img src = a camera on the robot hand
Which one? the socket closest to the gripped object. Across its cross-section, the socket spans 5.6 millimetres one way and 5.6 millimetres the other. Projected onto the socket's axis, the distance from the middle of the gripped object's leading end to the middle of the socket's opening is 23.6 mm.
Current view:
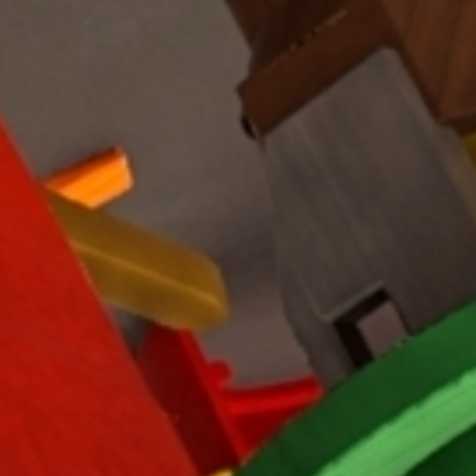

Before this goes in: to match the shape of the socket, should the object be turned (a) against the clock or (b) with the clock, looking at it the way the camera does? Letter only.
a
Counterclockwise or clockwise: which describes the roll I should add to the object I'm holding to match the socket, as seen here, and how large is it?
Counterclockwise, 7°.
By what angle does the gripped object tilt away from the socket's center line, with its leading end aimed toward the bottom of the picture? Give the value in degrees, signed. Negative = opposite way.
+11
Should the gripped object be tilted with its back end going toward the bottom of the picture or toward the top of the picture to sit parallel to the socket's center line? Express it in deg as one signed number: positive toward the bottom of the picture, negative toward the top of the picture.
+11
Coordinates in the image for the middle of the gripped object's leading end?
(210, 299)
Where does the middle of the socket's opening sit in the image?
(369, 334)
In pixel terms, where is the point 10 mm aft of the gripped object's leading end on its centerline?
(139, 271)
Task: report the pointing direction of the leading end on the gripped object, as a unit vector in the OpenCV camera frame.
[0.60, 0.27, 0.75]
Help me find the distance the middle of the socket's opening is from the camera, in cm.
23.0 cm
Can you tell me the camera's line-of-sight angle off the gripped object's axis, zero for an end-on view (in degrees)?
34
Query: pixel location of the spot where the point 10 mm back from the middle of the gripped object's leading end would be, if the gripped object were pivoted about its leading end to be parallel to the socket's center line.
(132, 297)
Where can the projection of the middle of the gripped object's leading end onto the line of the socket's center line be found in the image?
(204, 331)
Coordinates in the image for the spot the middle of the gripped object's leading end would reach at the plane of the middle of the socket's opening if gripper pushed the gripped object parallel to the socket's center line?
(375, 305)
